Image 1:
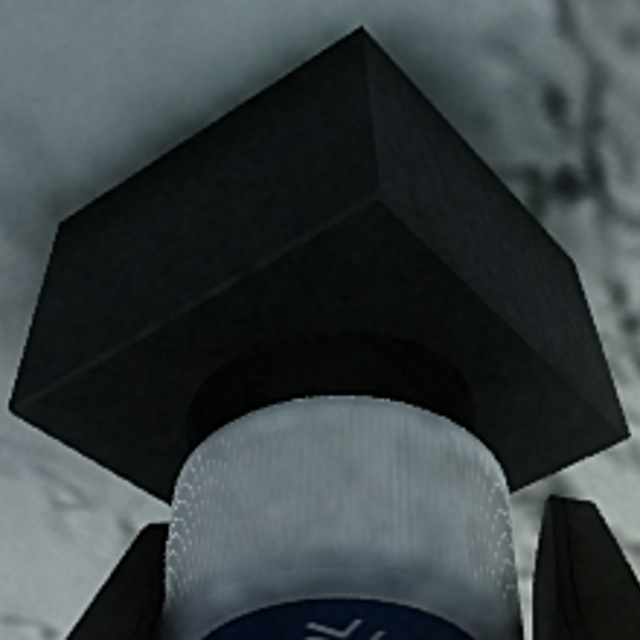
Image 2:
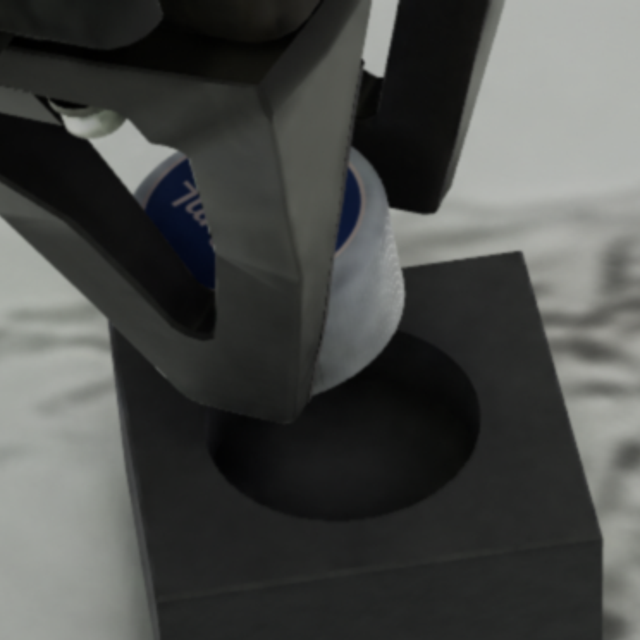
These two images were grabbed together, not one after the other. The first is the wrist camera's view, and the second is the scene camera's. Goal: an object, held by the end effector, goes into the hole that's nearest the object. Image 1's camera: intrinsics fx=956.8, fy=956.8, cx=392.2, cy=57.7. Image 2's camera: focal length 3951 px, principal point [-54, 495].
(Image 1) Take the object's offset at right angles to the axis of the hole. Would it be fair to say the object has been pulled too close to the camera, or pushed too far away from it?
pulled
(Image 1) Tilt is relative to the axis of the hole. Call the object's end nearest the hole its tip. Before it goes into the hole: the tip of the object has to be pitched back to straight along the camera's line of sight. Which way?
Toward the lens
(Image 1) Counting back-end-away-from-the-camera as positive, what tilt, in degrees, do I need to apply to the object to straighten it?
4 degrees
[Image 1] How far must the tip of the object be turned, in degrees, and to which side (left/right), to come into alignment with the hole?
4 degrees, left
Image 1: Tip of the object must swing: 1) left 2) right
1
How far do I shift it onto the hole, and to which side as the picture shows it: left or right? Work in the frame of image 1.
1 mm to the left
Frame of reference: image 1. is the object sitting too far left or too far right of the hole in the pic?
too far right
